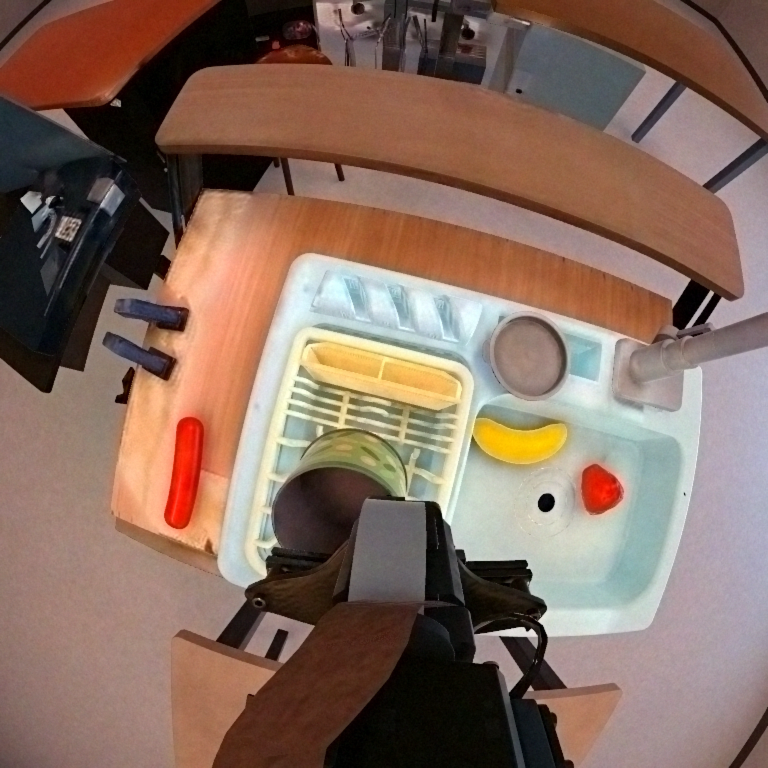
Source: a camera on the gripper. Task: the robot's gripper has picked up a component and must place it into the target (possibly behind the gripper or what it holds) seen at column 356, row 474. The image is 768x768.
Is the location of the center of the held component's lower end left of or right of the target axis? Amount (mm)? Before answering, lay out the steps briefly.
Leading end at [351, 480], target at [356, 474]
Gap along the axis ≈ 25.6 mm
Pushed straight in, it lands at [353, 475]
Its miss has a component of 2.7 px left
Scale that way ≈ 1.51 px/mm
Offset = 2.7 / 1.51 = 1.8 mm
Final answer: Left, 1.8 mm
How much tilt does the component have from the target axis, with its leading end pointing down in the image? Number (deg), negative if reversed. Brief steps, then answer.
Leading end at [351, 480]
50 mm back along its center line: [338, 522]
If it were straight, that would be at [345, 495]
The difference has a component of 28.3 px down in the image
At about 2.05 px/mm, that's 28.3 / 2.05 = 13.8 mm
Its back end leans asin(13.8 / 50) = 16° that way, so its leading end points up in the image
Final answer: -16
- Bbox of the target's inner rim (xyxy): [250, 334, 467, 603]
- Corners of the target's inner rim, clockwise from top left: [303, 334], [467, 373], [411, 603], [250, 564]
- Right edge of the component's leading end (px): [407, 482]
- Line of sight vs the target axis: 7°
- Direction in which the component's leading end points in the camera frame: [0.05, -0.16, 0.99]
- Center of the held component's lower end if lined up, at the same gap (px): [354, 479]
